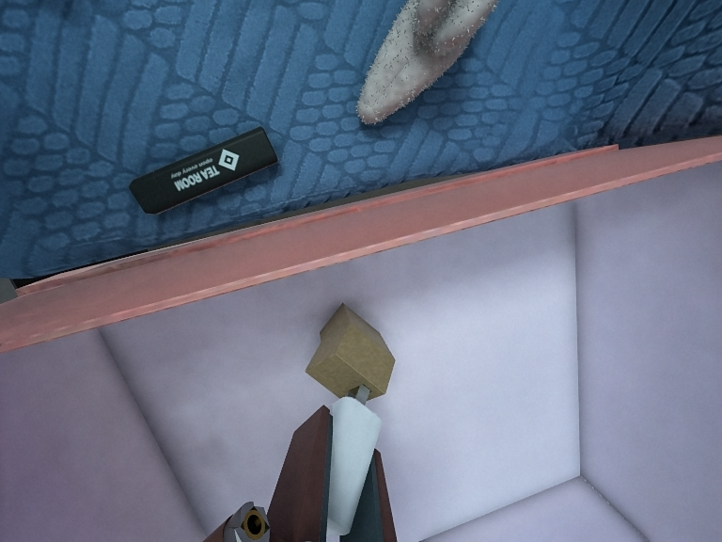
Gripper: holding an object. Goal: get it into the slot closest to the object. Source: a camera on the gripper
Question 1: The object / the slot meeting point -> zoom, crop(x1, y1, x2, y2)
crop(290, 350, 420, 480)
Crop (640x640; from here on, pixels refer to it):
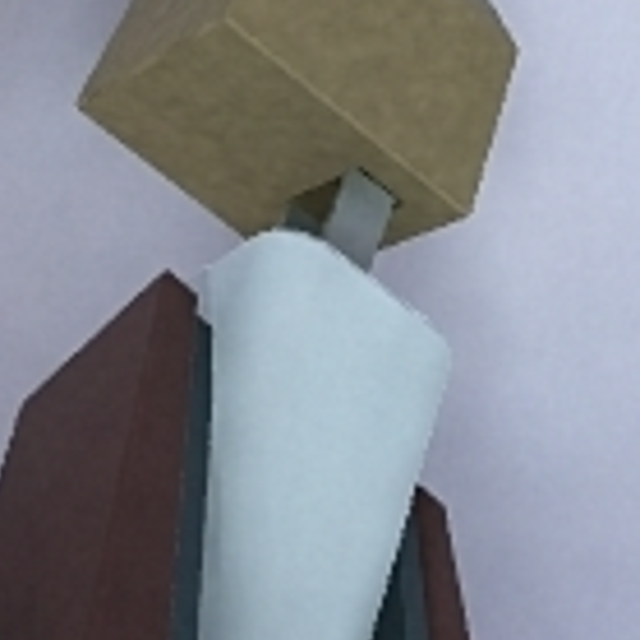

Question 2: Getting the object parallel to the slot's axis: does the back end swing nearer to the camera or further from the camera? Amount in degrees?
3° further

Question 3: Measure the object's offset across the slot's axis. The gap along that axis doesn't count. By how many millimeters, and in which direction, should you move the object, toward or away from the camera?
2 mm away from the camera

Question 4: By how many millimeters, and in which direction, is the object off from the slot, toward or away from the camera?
2 mm toward the camera

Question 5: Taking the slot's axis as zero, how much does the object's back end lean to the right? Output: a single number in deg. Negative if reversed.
-1

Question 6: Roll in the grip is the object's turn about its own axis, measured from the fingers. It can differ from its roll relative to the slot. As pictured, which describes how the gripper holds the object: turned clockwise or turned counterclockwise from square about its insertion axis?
It's held turned counterclockwise from square.

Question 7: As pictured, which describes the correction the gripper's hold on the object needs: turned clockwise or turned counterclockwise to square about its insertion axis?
It needs to be turned clockwise.

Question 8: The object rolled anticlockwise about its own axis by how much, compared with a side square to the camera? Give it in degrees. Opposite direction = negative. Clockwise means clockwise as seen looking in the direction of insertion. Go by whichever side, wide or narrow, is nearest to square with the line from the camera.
-22
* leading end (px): (340,202)
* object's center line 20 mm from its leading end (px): (276,365)
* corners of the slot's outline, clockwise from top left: (284,200), (360,167), (406,204), (329,235)
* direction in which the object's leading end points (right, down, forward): [0.33, -0.53, 0.78]
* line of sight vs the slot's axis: 61°
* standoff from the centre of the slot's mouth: 1 mm
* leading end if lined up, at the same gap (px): (340,211)
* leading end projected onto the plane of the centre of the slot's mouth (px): (344,192)
